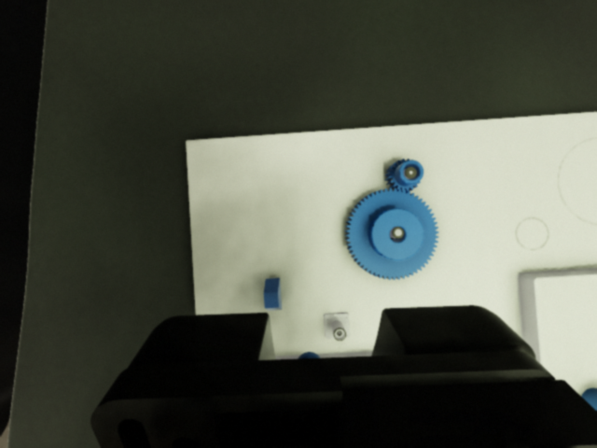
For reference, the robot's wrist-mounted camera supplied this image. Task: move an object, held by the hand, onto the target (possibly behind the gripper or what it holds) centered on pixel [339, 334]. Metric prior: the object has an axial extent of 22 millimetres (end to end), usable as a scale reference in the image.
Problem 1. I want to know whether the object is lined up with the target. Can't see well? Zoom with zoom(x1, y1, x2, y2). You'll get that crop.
zoom(260, 300, 370, 410)
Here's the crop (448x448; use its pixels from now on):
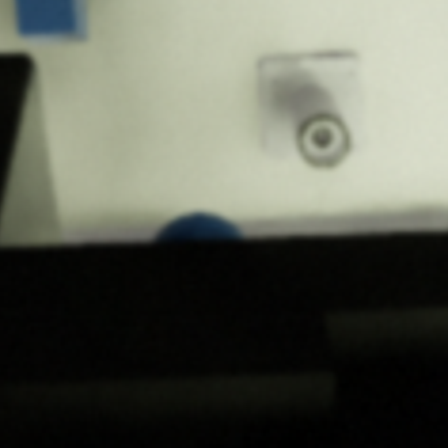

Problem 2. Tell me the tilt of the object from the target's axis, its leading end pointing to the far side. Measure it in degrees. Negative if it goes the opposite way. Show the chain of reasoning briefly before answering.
Leading end at (200, 262)
10 mm back along its center line: (204, 306)
If it were straight, that would be at (202, 301)
The difference has a component of 5.8 px to the far side
At about 7.82 px/mm, that's 5.8 / 7.82 = 0.7 mm
Its back end leans asin(0.7 / 10) = 4° that way, so its leading end points to the near side
Answer: -4

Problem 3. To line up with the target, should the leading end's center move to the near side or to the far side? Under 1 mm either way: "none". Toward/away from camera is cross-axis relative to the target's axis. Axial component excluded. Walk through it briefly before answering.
Leading end at (200, 262), target at (324, 142)
Gap along the axis ≈ 23.9 mm
Pushed straight on, it lands at (196, 186)
Its miss has a component of 20.7 px to the far side
Scale that way ≈ 6.3 px/mm
Offset = 20.7 / 6.3 = 3.3 mm
Answer: near side

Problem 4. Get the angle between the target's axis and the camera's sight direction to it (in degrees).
22

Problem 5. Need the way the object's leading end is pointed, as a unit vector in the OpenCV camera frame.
[-0.01, -0.05, 1.00]
